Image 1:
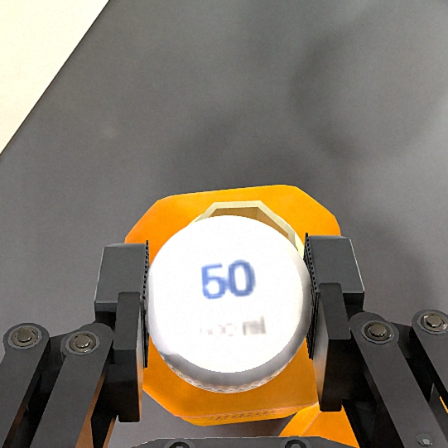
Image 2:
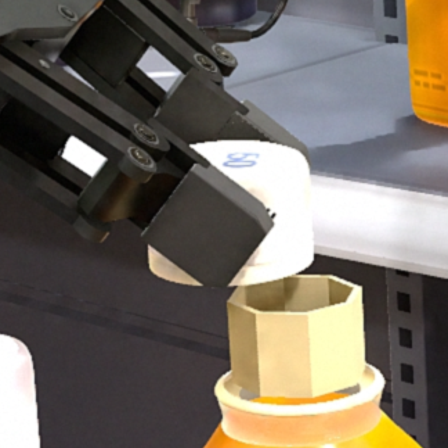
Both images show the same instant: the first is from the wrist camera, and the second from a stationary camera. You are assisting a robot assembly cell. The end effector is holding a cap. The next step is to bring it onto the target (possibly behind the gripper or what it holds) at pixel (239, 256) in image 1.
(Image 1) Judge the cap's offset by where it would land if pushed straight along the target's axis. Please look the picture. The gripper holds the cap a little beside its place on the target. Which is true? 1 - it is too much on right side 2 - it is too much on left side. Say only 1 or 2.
2

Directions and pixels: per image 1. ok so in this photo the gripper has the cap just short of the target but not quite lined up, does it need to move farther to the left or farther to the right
farther to the right

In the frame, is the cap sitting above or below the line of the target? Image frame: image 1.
Below
